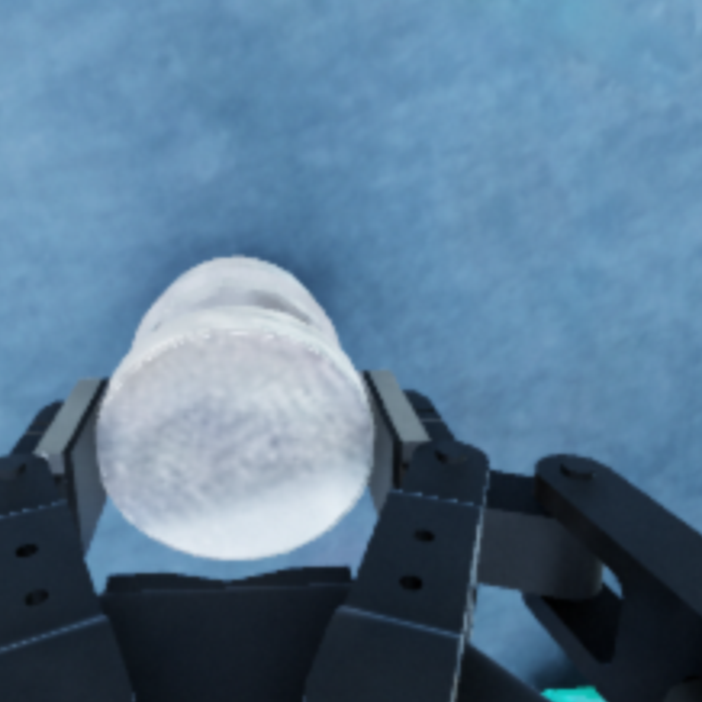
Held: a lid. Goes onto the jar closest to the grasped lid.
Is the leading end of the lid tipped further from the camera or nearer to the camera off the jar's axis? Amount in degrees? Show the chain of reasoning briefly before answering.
Leading end at [236, 423]
10 mm back along its center line: [236, 451]
If it were straight, that would be at [236, 446]
The difference has a component of 5.2 px further from the camera
At about 4.44 px/mm, that's 5.2 / 4.44 = 1.2 mm
Its tail end leans asin(1.2 / 10) = 7° that way, so its leading end points nearer to the camera
Answer: Nearer, 7 degrees
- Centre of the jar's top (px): [236, 383]
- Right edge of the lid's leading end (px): [366, 424]
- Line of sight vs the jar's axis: 23 degrees
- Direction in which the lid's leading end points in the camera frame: [-0.04, -0.41, 0.91]
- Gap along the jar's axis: 21.4 mm
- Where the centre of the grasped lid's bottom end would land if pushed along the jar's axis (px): [237, 384]
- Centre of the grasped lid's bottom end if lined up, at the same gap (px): [236, 423]
